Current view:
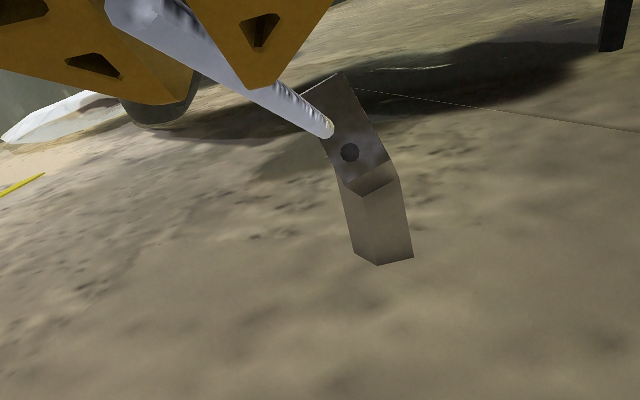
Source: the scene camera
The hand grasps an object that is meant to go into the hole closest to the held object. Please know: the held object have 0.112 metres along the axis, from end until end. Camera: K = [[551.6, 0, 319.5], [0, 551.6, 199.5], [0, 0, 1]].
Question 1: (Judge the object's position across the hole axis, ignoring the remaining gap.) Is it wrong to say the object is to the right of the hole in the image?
Yes
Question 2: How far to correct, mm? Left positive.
-3.1 mm
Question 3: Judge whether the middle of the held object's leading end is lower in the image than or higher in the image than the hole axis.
higher
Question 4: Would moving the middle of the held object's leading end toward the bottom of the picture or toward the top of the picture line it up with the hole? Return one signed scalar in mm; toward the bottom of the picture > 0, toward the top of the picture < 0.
+2.2
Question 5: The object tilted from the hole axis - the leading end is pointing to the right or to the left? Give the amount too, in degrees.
left, 0.3 degrees
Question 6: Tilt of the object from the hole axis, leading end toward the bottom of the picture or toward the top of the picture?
up
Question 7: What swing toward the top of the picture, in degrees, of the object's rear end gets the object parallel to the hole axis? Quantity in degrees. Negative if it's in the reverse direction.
+4.5
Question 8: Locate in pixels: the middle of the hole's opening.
[349, 152]
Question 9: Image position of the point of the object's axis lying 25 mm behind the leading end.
[307, 117]
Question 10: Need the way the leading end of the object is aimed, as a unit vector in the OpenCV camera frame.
[0.18, -0.01, 0.98]
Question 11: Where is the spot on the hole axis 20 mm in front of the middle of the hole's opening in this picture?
[341, 142]
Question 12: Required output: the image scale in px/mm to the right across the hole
2.8
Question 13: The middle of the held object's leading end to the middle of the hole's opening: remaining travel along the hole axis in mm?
Can't tell exactly from nearly end-on: about 21 to 42 mm. A look from the side would settle it.
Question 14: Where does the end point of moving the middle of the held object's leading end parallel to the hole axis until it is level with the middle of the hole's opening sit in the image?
[341, 146]
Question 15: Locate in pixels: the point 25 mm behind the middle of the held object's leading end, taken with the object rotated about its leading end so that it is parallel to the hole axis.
[306, 109]
